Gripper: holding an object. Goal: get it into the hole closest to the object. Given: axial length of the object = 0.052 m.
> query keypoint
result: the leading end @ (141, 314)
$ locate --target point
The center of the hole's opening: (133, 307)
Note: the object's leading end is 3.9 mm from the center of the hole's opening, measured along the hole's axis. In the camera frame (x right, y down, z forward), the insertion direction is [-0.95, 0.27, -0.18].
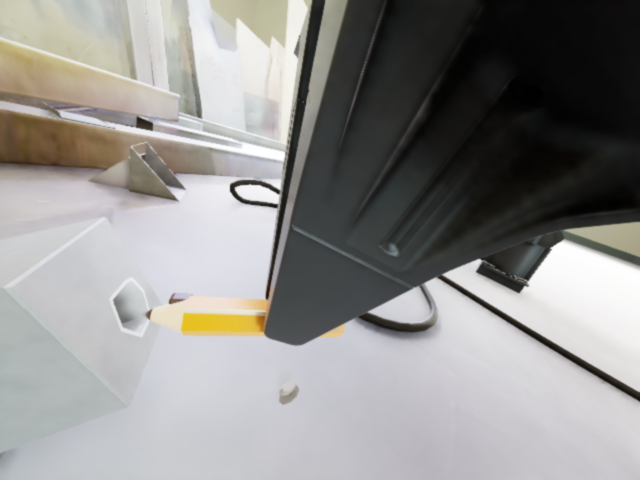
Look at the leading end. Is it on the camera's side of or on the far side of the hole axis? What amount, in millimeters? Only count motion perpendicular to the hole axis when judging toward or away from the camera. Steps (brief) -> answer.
Leading end at (141, 314), hole at (133, 307)
Gap along the axis ≈ 3.9 mm
Pushed straight in, it lands at (123, 319)
Its miss has a component of 12.2 px towards the camera
Scale that way ≈ 2.67 px/mm
Offset = 12.2 / 2.67 = 4.6 mm
Final answer: 4.6 mm to the camera's side
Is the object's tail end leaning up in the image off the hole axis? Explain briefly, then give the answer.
Leading end at (141, 314)
20 mm back along its center line: (228, 316)
If it were straight, that would be at (225, 289)
The difference has a component of 28.3 px down in the image
At about 3.84 px/mm, that's 28.3 / 3.84 = 7.4 mm
Its tail end leans asin(7.4 / 20) = 22° that way, so its leading end points up in the image
Final answer: No
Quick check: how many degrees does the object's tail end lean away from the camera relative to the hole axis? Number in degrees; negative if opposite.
+9
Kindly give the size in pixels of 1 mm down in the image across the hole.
3.9
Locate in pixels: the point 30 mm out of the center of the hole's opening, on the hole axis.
(249, 273)
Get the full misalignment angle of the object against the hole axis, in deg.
23
